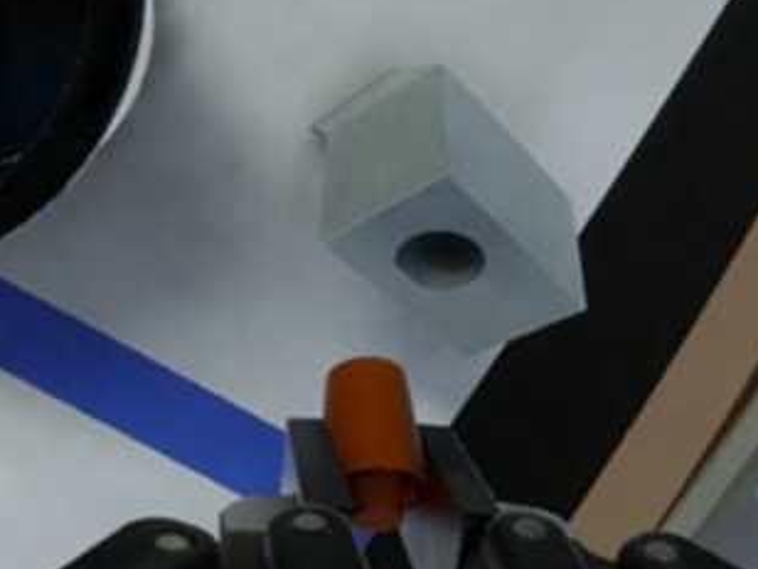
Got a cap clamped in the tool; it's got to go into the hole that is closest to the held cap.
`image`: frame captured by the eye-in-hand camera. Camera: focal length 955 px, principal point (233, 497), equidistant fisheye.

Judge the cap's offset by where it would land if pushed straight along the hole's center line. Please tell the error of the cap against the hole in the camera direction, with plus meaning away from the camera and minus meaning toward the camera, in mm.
-5.5 mm
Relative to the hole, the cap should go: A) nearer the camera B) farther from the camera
B
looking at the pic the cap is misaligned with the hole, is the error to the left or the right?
to the left
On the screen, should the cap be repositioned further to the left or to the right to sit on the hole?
It should be repositioned further to the right.
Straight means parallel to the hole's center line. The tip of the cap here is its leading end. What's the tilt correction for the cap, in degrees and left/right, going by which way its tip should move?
6° right
